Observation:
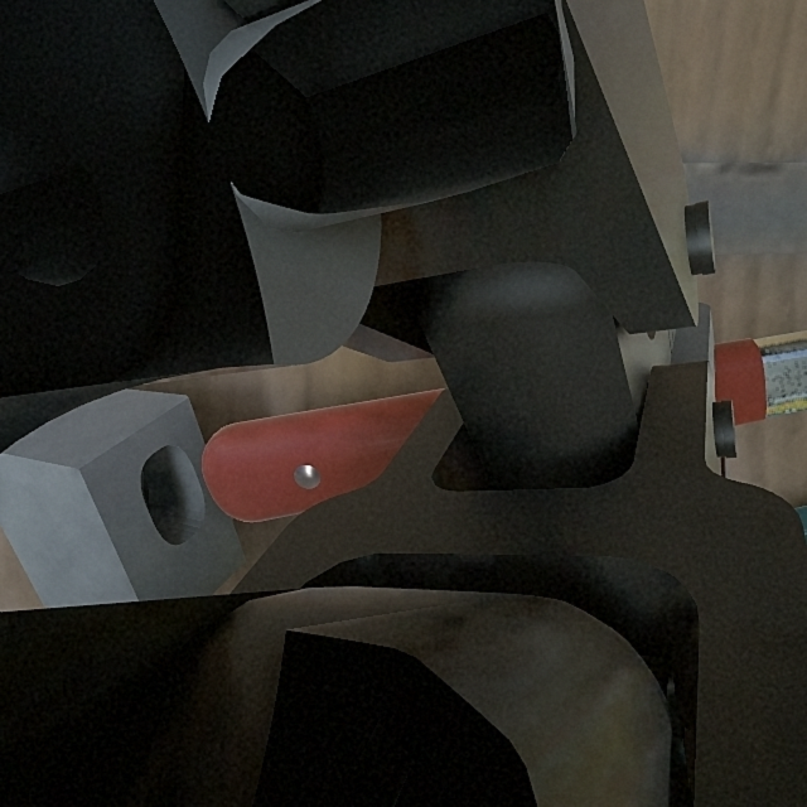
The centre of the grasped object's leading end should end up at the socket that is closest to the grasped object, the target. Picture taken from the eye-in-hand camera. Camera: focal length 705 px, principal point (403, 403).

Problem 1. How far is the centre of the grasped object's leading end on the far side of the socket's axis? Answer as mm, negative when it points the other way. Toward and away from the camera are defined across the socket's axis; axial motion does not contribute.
0.6
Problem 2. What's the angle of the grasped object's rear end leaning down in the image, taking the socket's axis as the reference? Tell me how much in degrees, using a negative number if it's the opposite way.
-19
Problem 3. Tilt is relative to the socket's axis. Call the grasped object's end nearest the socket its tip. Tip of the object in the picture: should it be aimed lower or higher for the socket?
higher
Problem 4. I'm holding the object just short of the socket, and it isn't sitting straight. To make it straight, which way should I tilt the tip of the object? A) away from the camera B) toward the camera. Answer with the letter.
A
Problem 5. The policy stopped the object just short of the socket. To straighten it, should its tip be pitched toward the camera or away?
Its tip should be pitched away from the camera.
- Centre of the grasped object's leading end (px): (210, 479)
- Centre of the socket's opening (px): (174, 495)
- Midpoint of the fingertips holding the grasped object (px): (636, 410)
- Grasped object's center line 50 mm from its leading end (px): (504, 427)
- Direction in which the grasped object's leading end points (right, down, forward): [-0.96, 0.18, 0.22]
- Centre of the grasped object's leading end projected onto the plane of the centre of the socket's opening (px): (182, 473)
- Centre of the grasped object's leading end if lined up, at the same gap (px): (203, 501)
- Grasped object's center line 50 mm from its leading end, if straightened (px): (481, 530)
